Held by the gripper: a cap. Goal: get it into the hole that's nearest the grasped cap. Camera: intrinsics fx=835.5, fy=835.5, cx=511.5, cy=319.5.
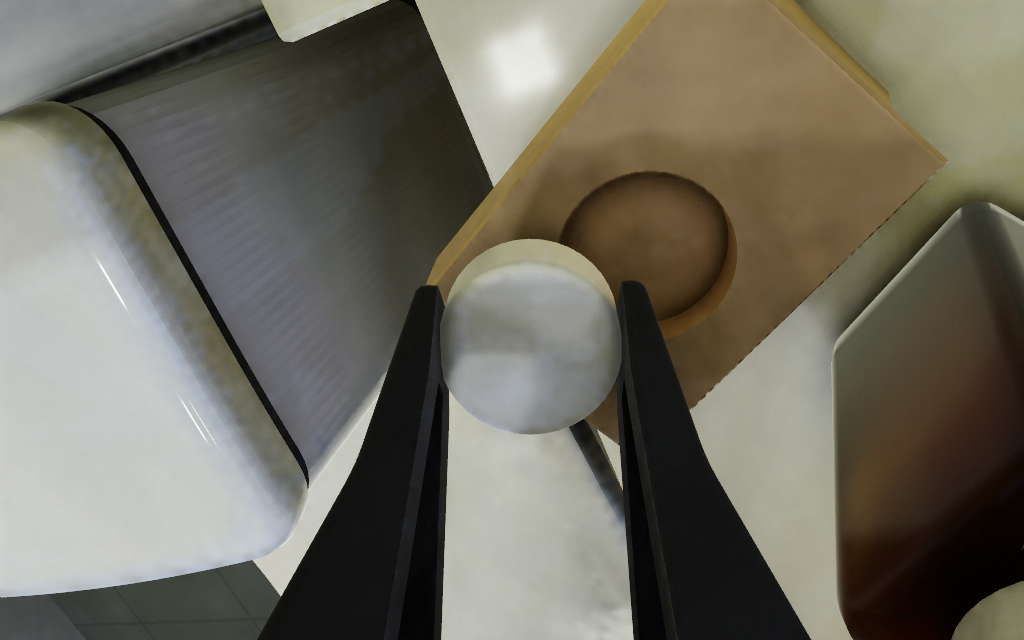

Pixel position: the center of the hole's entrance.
(646, 260)
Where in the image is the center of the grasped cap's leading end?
(530, 323)
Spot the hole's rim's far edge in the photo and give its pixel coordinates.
(651, 341)
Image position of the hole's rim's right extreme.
(737, 250)
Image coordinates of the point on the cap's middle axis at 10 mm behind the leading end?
(529, 342)
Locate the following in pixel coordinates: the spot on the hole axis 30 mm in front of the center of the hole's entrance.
(664, 322)
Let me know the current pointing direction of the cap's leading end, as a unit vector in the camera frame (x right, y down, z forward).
[0.04, -0.31, 0.95]
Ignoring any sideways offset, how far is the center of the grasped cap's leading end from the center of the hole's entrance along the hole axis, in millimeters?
16.5 mm
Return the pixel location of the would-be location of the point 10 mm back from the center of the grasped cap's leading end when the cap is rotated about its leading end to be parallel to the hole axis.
(528, 346)
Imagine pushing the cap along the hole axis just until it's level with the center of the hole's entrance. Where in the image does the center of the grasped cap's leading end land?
(533, 289)
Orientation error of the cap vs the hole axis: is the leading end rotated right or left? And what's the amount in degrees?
1 degree left
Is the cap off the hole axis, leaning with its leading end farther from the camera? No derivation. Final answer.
yes
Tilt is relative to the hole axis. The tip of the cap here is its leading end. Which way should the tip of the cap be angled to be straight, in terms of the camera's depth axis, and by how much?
Toward the camera, 5°
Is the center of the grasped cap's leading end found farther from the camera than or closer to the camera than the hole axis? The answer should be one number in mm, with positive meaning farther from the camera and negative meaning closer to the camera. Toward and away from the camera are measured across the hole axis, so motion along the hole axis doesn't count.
3.7
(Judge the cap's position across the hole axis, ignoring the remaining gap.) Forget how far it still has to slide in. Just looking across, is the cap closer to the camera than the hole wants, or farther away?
farther away
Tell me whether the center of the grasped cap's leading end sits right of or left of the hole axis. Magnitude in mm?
22.1 mm left
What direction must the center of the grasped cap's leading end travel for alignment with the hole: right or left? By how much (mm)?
22.1 mm right
